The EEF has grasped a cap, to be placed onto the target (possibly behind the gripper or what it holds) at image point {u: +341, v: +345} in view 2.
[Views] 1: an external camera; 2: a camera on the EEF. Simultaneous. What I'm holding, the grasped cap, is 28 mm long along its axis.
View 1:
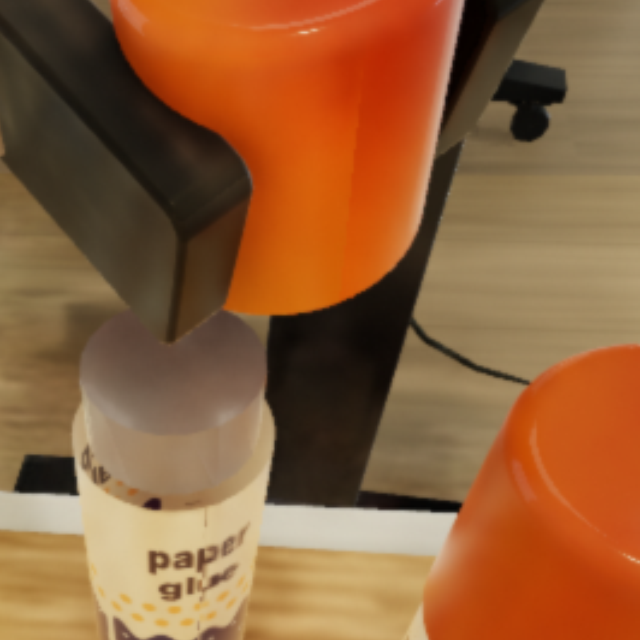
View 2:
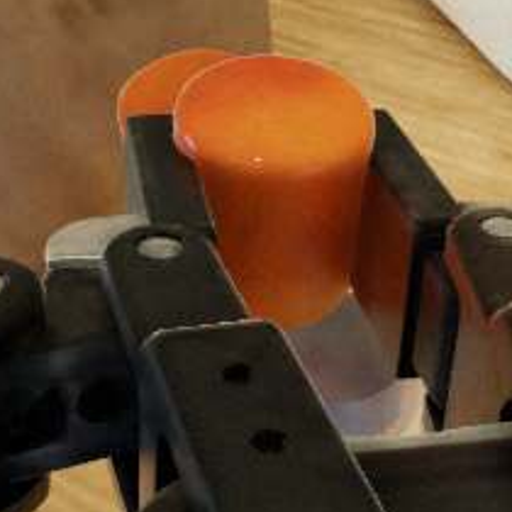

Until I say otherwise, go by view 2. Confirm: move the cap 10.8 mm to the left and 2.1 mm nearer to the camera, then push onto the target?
No. That move goes the wrong way. Swing the cap's top 10° to the left and 5° nearer to the camera, pivoting on its bottom. Move the cap 10.8 mm to the right and 2.1 mm nearer to the camera. Then guide it straight on.
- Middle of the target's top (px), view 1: x=172, y=362
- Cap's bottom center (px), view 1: x=279, y=209
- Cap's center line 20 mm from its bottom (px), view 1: x=281, y=23
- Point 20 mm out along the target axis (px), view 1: x=174, y=212
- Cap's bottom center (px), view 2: x=259, y=266
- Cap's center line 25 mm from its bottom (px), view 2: x=275, y=122
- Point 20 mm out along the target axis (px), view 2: x=336, y=255
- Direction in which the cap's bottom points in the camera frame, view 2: [0.02, 0.82, 0.57]
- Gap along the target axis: 17.2 mm
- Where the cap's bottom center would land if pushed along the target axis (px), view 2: x=269, y=341
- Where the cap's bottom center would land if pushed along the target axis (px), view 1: x=263, y=337

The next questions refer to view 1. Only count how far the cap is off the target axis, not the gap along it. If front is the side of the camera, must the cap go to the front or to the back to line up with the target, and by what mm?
To the front, 4.5 mm.

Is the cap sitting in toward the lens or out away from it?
out
